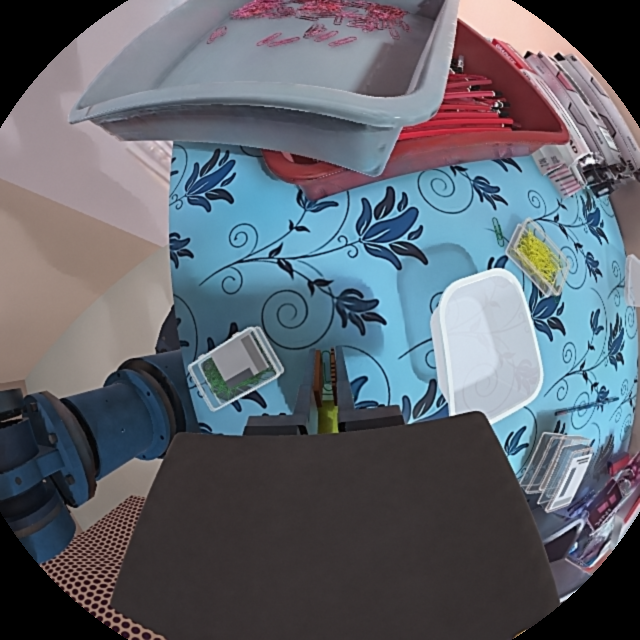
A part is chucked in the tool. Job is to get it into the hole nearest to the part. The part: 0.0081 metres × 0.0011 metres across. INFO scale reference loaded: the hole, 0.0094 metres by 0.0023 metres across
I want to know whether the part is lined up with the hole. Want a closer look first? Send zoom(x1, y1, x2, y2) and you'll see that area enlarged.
zoom(290, 320, 390, 420)
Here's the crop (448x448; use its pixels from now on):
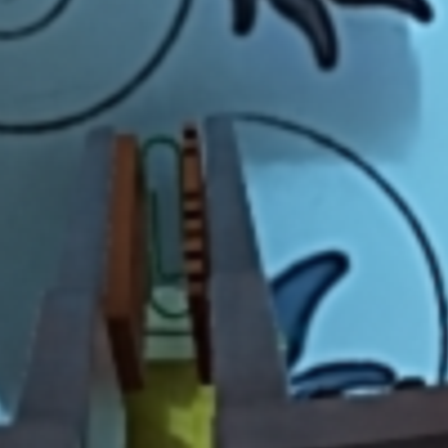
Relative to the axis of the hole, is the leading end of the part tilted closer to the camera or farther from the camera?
Farther
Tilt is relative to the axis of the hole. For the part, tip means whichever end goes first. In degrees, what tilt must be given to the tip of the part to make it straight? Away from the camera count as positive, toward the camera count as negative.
-8°
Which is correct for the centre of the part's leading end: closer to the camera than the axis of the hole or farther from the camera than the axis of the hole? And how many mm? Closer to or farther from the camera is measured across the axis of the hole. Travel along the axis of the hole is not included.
Hard to tell from this view: probably between 3.0 mm closer and 8.0 mm farther. A closer look or another angle would help.
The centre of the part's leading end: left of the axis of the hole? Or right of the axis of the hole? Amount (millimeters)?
1.7 mm right
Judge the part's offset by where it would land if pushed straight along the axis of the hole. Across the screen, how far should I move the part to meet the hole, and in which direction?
1.7 mm to the left
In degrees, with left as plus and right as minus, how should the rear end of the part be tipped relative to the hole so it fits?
-3°
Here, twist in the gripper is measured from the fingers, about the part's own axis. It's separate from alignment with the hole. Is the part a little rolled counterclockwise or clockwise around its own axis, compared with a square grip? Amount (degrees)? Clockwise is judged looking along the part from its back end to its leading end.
Can't tell exactly from this view: probably between 29° clockwise and 10° counterclockwise. I'd look again from closer, or from another side.
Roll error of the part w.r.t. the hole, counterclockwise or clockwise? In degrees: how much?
Hard to tell from this view: somewhere between 28° clockwise and 12° counterclockwise. A closer look or another angle would help.
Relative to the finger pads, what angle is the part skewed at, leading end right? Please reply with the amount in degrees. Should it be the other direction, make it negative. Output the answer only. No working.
-4
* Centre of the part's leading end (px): [174, 319]
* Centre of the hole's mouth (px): [163, 332]
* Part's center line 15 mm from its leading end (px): [169, 227]
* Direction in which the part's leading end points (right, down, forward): [0.06, 0.99, 0.13]
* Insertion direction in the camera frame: [0.00, 1.00, -0.01]
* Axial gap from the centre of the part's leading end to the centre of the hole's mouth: 1.4 mm
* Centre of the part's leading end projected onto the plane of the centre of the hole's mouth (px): [174, 328]
